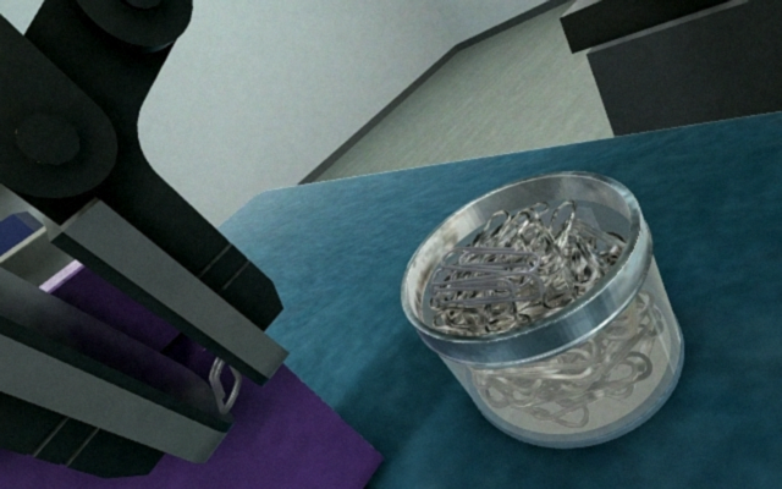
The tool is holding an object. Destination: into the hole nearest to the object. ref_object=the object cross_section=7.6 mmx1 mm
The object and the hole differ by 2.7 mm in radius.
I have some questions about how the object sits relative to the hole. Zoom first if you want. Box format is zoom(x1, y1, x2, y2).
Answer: zoom(110, 220, 320, 430)
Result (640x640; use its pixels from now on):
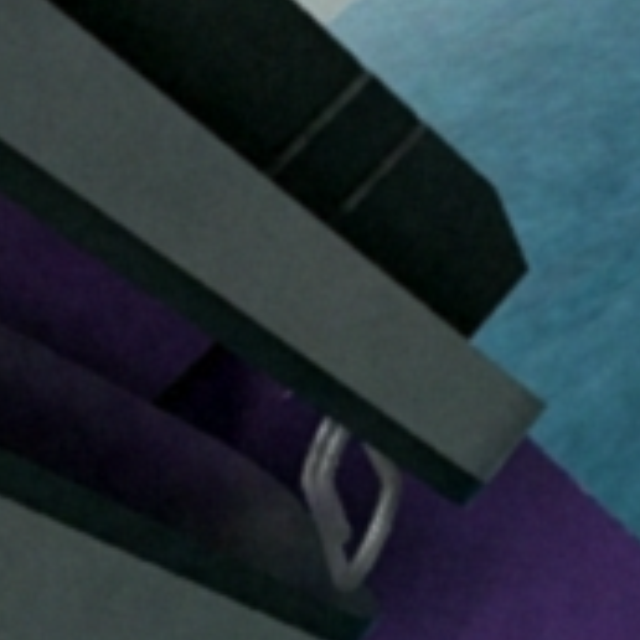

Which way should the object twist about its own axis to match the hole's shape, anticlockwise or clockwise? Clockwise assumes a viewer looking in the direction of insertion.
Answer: clockwise

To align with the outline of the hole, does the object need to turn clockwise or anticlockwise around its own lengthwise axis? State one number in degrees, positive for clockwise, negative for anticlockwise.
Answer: 20

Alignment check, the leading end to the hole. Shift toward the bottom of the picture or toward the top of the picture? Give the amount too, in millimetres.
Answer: 3.1 mm up

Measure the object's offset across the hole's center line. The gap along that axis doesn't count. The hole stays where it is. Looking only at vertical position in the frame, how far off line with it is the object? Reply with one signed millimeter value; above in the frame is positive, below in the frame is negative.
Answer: -3.1 mm

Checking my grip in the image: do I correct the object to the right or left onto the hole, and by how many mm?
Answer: Left, 6.3 mm

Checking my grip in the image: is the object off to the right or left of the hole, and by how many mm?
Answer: Right, 6.3 mm

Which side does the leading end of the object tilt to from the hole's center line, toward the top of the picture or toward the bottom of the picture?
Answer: down

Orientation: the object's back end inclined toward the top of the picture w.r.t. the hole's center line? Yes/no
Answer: yes

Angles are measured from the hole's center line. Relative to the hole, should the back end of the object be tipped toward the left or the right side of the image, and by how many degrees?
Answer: Toward the right side, 8 degrees

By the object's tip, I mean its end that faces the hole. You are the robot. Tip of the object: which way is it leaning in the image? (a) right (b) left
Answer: a

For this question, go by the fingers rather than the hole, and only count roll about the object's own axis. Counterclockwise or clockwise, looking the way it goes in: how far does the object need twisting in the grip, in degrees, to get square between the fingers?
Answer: clockwise, 15 degrees

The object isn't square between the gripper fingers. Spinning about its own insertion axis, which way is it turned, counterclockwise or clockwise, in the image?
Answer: counterclockwise
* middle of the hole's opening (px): (228, 393)
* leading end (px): (328, 422)
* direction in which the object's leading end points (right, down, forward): [-0.46, 0.05, 0.88]
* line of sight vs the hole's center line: 19°
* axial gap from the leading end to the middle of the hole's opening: 0.9 mm
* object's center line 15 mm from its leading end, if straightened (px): (386, 492)
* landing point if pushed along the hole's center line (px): (325, 419)
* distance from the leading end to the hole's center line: 7.0 mm
